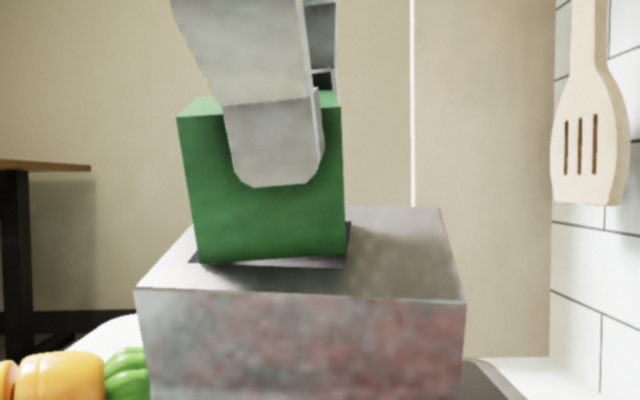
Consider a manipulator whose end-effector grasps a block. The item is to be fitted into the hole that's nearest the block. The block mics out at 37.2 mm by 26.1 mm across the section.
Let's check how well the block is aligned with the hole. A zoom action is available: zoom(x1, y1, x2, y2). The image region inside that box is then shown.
zoom(110, 50, 460, 400)
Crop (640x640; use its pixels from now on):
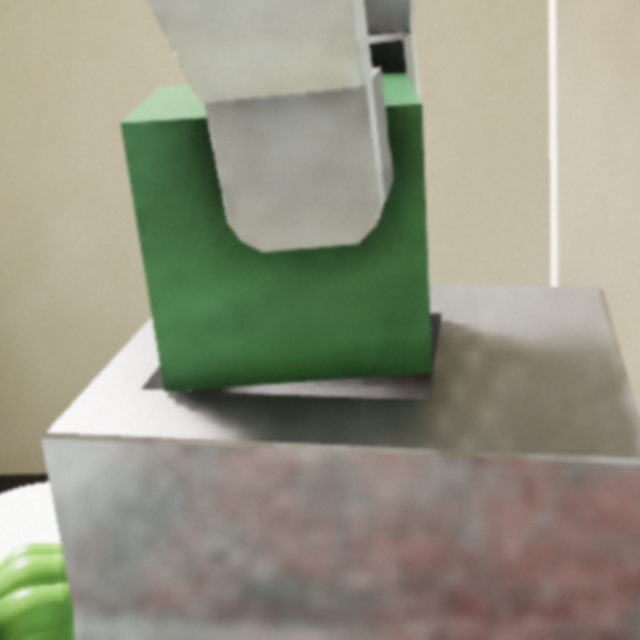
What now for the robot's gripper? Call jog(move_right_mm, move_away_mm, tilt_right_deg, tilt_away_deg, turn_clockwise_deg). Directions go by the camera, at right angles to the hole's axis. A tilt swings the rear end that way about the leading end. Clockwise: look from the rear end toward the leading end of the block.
jog(0.2, -0.2, 2, 1, 10)
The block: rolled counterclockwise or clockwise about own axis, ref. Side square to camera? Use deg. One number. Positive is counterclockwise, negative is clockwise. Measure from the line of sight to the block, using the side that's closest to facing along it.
-4.2
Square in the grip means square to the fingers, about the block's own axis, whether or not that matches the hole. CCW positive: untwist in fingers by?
-10.3°
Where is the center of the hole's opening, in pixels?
(303, 348)
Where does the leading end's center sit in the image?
(301, 341)
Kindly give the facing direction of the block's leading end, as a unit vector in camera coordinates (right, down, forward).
[0.05, 0.93, 0.37]
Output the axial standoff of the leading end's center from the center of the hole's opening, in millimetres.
1.1
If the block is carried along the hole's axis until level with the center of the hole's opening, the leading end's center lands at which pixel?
(302, 347)
